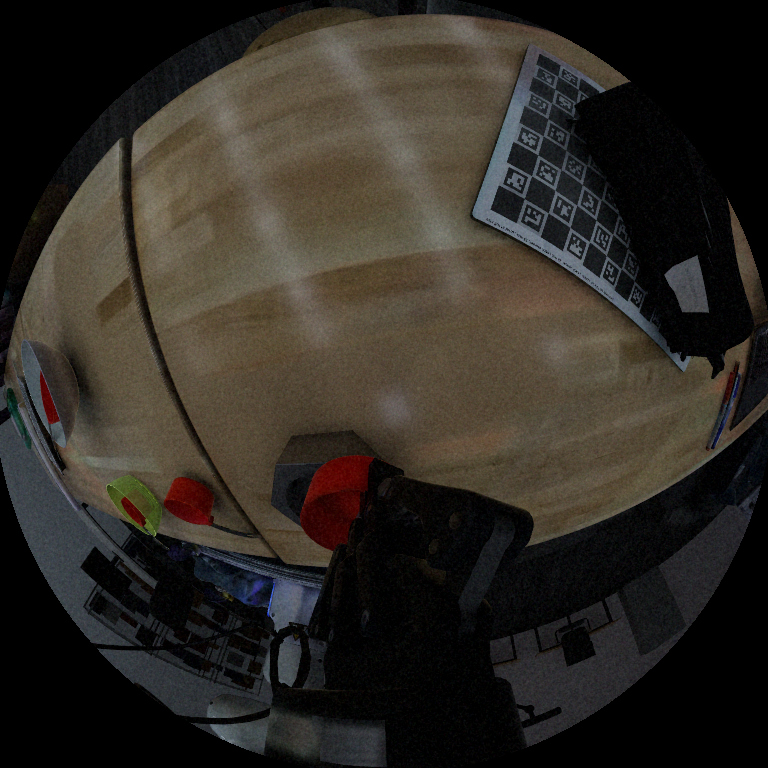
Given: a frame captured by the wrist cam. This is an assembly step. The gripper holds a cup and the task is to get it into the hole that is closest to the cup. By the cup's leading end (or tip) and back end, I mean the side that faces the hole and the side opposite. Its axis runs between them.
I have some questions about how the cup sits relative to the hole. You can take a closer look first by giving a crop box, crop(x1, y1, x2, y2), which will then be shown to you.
crop(240, 390, 510, 660)
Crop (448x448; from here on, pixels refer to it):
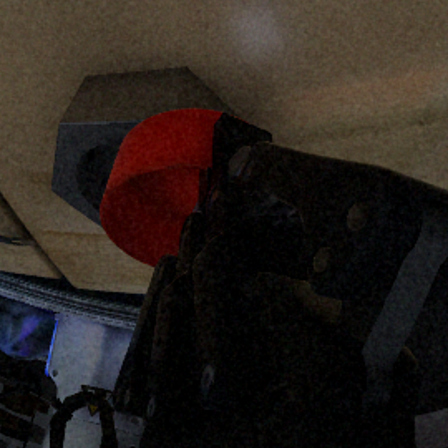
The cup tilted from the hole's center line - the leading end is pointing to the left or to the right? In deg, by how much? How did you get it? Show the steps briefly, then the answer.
Leading end at [197, 166]
20 mm back along its center line: [195, 200]
If it were straight, that would be at [191, 201]
The difference has a component of 3.5 px to the right
At about 2.45 px/mm, that's 3.5 / 2.45 = 1.4 mm
Its back end leans asin(1.4 / 20) = 4° that way, so its leading end points to the left
Final answer: Left, 4°
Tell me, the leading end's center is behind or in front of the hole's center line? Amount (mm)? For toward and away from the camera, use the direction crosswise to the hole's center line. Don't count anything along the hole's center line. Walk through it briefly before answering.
Leading end at [197, 166], hole at [144, 193]
Gap along the axis ≈ 4.2 mm
Pushed straight in, it lands at [199, 160]
Its miss has a component of 45.1 px toward the viewer
Scale that way ≈ 1.33 px/mm
Offset = 45.1 / 1.33 = 33.9 mm
Final answer: In front, 33.9 mm
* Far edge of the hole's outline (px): [138, 230]
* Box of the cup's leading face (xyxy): [120, 106, 276, 214]
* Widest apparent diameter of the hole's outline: 145 px
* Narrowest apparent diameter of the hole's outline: 86 px
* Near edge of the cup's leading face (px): [214, 107]
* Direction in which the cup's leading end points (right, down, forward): [-0.02, -0.39, 0.92]
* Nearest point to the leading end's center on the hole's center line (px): [143, 199]
